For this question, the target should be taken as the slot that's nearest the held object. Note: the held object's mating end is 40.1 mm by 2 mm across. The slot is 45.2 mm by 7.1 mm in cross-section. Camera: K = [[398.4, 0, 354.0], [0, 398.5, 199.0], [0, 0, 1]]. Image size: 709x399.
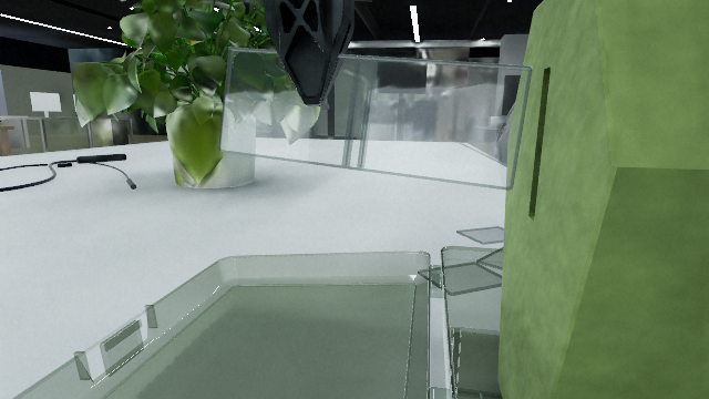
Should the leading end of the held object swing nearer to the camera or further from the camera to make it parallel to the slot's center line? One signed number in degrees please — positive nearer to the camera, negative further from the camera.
-4
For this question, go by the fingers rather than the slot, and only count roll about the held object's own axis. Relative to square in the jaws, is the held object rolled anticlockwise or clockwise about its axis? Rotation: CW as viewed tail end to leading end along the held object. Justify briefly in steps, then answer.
Across its leading end, its midline runs from (512, 190) to (532, 66)
Square in the fingers, that would run from (511, 190) to (534, 65)
So it's rolled about 8° anticlockwise
Answer: anticlockwise
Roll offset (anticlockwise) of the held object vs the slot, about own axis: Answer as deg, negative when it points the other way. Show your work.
Across its leading end, its midline runs from (512, 190) to (532, 66)
Matched to the slot, that would run from (511, 190) to (534, 65)
So it's rolled about 8° anticlockwise
Answer: 8
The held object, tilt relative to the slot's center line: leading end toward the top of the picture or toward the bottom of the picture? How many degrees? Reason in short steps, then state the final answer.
Leading end at (522, 129)
50 mm back along its center line: (372, 114)
If it were straight, that would be at (369, 126)
The difference has a component of 12.4 px toward the top of the picture
At about 2.91 px/mm, that's 12.4 / 2.91 = 4.3 mm
Its tail end leans asin(4.3 / 50) = 5° that way, so its leading end points toward the bottom of the picture
Answer: down, 5 degrees
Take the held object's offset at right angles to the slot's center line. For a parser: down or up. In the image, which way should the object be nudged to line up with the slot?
down
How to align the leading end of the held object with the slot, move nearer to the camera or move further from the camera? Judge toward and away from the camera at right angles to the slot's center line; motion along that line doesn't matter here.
nearer
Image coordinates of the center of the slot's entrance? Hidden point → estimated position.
(538, 146)
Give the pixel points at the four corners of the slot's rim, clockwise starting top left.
(544, 69), (550, 66), (533, 221), (528, 215)
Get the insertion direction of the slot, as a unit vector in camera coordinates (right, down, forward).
[0.98, 0.05, -0.18]
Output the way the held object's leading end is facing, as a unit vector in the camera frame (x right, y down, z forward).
[0.96, 0.15, -0.23]
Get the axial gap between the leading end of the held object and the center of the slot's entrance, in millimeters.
3.3 mm
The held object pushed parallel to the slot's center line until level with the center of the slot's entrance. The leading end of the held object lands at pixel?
(533, 129)
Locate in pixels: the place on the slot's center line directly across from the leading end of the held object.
(527, 145)
